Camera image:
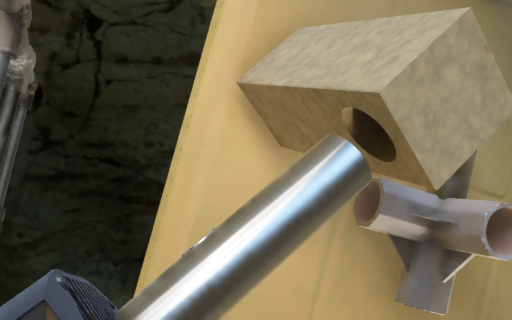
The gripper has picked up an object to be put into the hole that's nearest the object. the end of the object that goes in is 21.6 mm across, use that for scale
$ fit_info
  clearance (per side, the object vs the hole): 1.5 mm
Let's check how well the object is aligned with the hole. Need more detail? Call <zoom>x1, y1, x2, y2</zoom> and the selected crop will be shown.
<zoom>200, 40, 460, 300</zoom>
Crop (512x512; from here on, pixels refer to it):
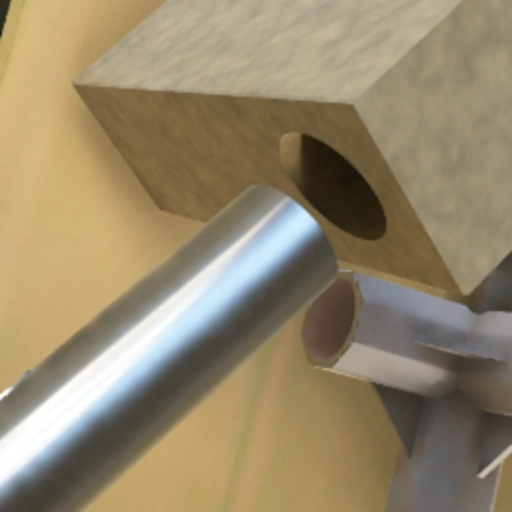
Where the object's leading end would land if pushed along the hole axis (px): [340, 187]
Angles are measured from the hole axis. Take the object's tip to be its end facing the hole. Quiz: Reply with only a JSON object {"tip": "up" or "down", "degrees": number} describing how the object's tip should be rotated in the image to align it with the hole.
{"tip": "up", "degrees": 2}
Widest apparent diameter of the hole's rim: 141 px
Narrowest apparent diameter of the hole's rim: 57 px
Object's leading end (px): [290, 235]
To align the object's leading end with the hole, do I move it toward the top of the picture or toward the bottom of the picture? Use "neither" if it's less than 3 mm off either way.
neither
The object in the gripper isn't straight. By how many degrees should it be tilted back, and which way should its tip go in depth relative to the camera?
6°, tip toward the camera
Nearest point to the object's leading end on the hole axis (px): [281, 234]
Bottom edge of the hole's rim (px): [381, 237]
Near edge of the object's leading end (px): [312, 214]
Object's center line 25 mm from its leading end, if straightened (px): [186, 333]
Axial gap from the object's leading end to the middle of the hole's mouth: 13 mm
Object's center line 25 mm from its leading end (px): [186, 326]
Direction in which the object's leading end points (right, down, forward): [0.73, -0.60, 0.32]
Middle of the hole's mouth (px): [331, 187]
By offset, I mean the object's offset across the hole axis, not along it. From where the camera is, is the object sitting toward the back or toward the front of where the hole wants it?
front
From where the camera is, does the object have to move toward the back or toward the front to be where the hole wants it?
back
